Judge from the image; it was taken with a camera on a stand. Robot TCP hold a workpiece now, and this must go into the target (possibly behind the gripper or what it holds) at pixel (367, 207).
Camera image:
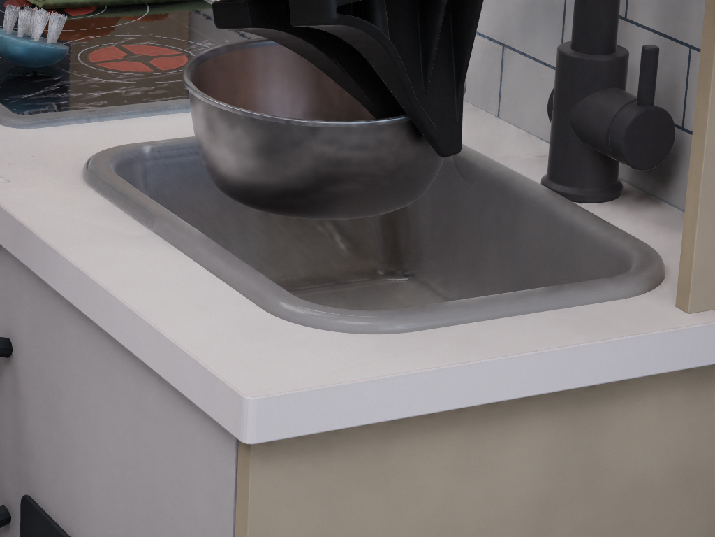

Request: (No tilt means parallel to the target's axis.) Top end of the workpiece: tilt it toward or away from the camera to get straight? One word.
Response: away
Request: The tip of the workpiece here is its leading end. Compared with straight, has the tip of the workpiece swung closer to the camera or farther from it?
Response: farther
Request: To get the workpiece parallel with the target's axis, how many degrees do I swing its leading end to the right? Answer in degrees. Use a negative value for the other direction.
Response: -1
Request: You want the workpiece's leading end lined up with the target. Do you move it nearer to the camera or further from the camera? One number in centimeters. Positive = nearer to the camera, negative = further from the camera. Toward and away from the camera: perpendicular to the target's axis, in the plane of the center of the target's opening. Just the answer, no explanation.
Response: 0.07
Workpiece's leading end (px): (320, 187)
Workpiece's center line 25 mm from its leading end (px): (322, 131)
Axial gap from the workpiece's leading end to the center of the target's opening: 0.76 cm
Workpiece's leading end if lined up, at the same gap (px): (368, 190)
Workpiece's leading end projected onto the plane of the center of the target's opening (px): (319, 204)
